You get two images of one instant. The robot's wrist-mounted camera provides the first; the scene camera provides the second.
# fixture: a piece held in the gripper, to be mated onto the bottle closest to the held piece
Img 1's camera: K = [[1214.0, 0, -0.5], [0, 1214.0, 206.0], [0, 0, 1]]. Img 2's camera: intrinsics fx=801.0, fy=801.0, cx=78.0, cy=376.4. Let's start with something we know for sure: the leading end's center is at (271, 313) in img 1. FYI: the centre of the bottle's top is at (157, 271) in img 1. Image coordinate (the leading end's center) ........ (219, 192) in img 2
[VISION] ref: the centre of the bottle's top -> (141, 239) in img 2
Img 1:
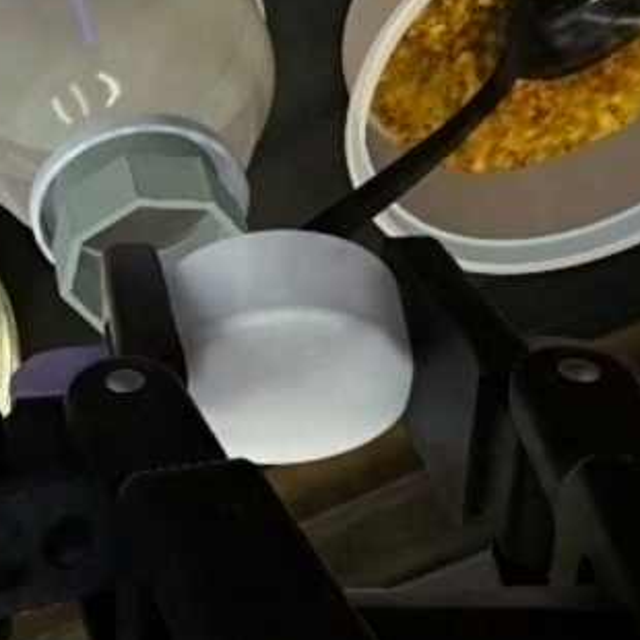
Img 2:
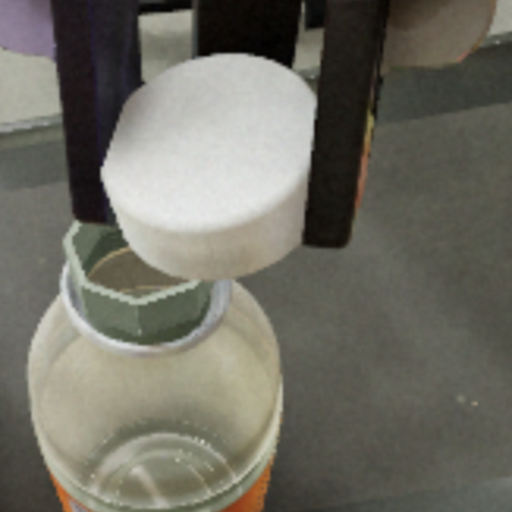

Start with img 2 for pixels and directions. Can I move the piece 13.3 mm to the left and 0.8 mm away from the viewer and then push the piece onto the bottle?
No. Swing the piece's tail end 10° to the right and 4° away from the viewer, pivoting on its leading end. Then make that move, and push it straight on.

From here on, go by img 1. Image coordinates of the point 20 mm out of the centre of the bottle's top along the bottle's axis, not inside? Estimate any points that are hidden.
(187, 374)

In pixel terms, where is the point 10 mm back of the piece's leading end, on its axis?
(278, 372)

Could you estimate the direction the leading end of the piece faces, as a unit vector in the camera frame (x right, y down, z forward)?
[0.06, -0.72, 0.69]

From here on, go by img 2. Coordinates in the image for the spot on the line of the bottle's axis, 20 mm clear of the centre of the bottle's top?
(136, 160)

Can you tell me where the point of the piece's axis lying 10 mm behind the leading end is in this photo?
(210, 153)

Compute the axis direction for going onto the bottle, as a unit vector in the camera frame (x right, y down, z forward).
[0.11, 0.48, 0.87]

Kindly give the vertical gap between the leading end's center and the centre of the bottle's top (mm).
12.8 mm

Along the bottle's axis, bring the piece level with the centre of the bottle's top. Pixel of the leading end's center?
(215, 241)

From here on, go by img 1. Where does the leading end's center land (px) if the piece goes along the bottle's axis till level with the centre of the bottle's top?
(247, 250)
